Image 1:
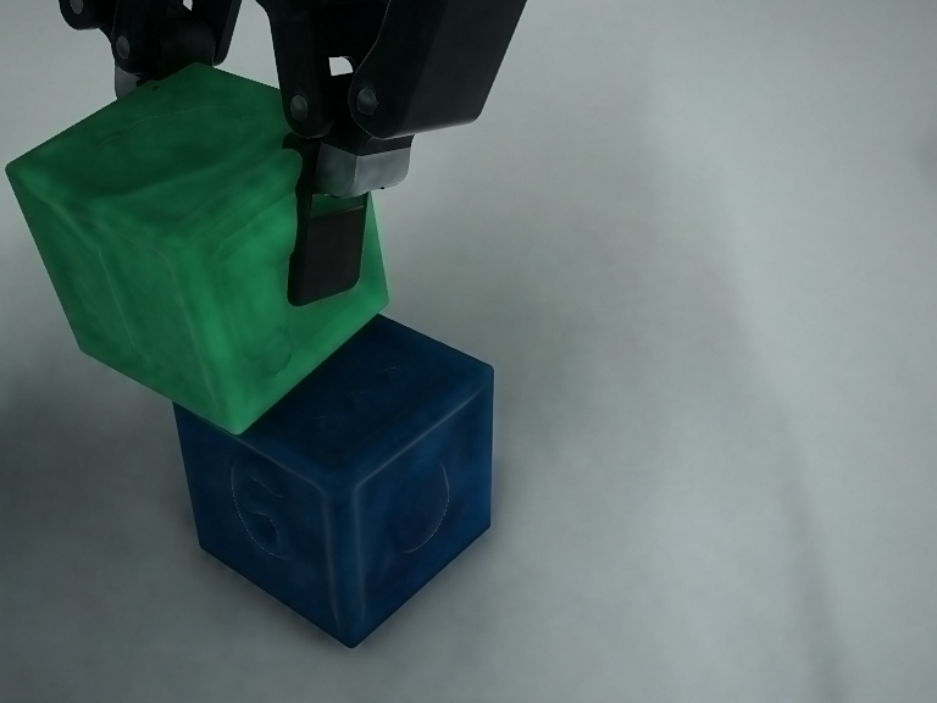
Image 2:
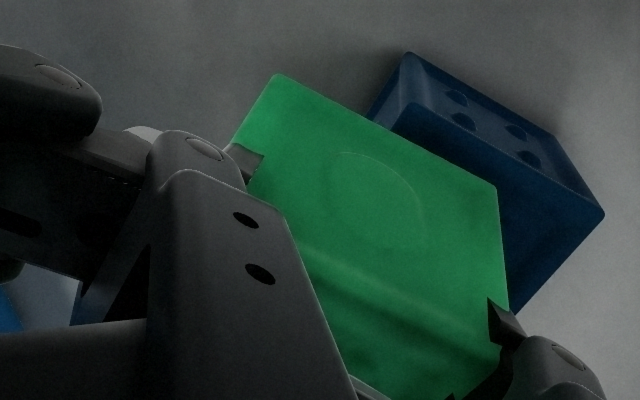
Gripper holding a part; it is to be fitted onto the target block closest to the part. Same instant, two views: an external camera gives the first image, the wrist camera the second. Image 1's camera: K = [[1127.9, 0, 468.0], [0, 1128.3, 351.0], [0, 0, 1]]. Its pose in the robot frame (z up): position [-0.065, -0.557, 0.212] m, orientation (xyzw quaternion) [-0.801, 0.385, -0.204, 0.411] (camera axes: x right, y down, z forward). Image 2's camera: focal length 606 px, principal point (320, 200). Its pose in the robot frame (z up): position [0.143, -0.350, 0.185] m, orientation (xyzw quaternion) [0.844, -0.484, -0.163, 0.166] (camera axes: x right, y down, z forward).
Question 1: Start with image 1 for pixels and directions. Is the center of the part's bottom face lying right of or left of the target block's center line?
Left
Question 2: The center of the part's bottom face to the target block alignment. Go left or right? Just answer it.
Right
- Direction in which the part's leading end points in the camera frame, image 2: [0.18, -0.54, 0.82]
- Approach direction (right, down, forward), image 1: [-0.01, 0.82, 0.58]
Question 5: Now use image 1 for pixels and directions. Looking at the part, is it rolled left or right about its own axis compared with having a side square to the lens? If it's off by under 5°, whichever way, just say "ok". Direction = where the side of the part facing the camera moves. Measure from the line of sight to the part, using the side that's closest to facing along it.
Right
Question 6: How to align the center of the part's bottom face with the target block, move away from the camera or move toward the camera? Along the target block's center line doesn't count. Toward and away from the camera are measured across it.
Toward
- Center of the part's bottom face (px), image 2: (335, 215)
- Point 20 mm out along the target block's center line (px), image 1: (328, 302)
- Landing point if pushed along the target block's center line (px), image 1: (238, 341)
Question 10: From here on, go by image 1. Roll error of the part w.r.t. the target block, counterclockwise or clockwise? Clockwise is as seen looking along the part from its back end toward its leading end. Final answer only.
Counterclockwise
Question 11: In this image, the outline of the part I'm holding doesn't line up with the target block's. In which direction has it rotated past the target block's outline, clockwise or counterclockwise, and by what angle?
Counterclockwise, 2°.
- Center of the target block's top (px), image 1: (334, 374)
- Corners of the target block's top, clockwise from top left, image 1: (166, 384), (330, 287), (497, 364), (338, 484)
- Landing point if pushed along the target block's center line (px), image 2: (336, 208)
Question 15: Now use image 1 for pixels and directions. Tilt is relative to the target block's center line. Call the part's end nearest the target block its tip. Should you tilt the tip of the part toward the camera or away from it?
toward
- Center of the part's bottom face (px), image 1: (237, 328)
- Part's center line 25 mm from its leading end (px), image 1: (213, 245)
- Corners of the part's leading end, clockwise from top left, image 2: (276, 68), (499, 185), (381, 330), (196, 241)
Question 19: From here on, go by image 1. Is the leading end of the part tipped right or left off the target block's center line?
Right
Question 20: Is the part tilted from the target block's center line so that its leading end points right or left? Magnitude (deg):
6° right
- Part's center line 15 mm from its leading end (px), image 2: (324, 254)
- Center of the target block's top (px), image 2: (443, 246)
